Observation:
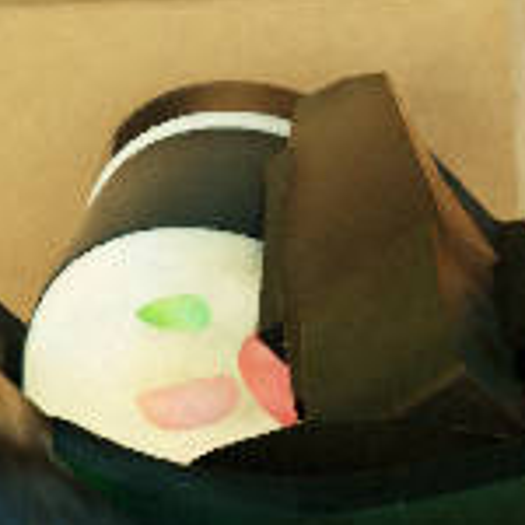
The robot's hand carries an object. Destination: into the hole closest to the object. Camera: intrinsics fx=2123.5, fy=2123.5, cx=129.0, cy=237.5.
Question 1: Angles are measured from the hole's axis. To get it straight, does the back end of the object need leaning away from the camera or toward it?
Away from the camera
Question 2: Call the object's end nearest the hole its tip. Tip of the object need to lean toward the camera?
Yes
